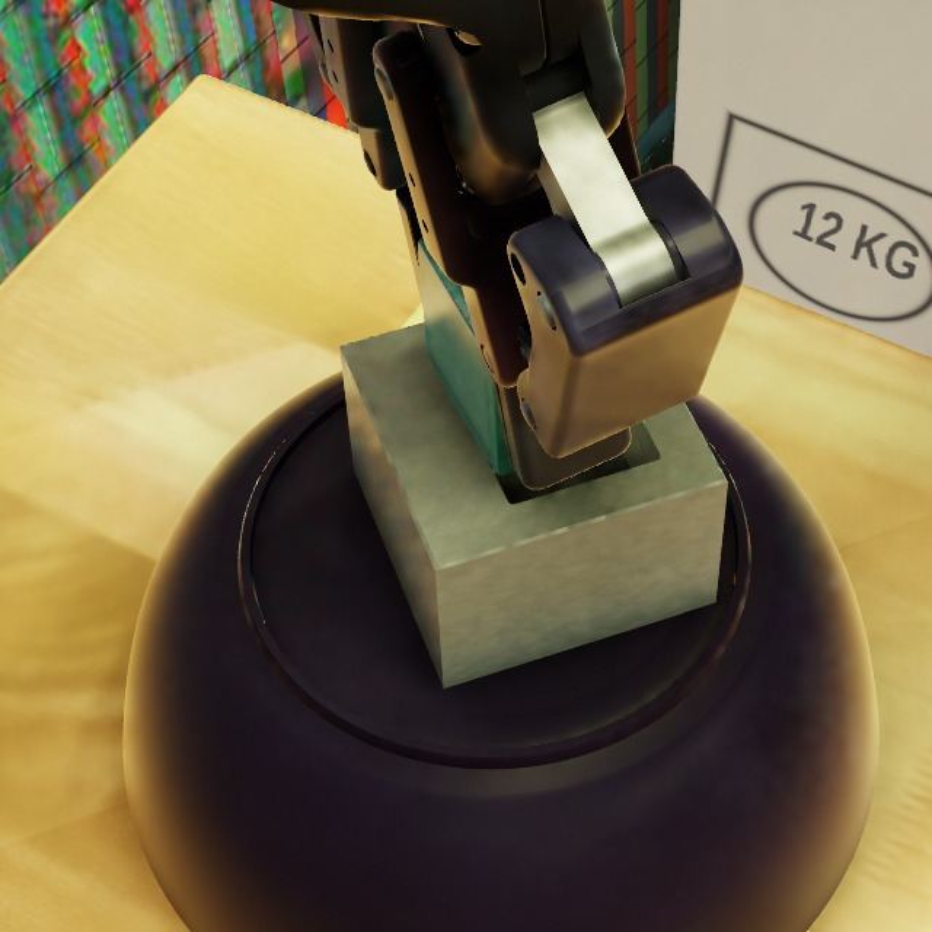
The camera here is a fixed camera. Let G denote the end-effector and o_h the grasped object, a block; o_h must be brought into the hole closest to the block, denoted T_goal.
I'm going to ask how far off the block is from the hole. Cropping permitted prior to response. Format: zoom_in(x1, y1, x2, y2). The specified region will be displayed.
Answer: zoom_in(280, 210, 730, 660)
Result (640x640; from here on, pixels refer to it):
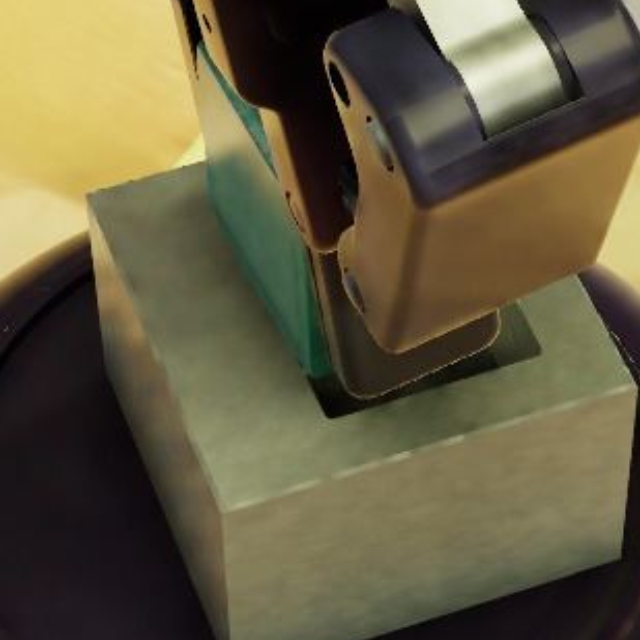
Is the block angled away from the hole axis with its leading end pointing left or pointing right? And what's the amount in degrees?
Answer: 3 degrees right
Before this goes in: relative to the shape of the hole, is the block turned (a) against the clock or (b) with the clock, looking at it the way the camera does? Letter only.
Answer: a
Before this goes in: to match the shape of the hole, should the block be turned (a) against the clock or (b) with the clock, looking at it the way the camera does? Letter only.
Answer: b
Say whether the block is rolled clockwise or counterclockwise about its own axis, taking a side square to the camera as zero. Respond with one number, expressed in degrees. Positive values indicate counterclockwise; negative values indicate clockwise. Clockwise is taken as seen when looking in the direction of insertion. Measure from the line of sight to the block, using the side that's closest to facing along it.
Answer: 21
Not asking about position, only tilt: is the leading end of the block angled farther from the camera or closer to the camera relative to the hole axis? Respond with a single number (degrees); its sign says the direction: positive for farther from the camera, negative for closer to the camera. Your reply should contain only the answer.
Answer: 1
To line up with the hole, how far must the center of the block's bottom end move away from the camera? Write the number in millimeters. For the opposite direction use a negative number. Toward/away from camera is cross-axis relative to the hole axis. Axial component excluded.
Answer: 0.0
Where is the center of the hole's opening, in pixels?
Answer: [383, 280]
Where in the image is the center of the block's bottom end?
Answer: [343, 261]
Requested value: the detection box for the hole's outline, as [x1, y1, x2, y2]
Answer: [228, 148, 545, 421]
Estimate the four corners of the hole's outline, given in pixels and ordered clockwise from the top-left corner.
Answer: [228, 208], [437, 148], [545, 355], [326, 421]
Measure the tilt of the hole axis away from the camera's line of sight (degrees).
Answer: 40
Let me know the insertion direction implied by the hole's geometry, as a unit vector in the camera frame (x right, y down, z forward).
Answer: [0.03, 0.62, 0.79]
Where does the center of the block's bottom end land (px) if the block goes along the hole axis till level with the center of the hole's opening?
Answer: [343, 280]
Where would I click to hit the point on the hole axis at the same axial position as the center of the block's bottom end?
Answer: [383, 261]
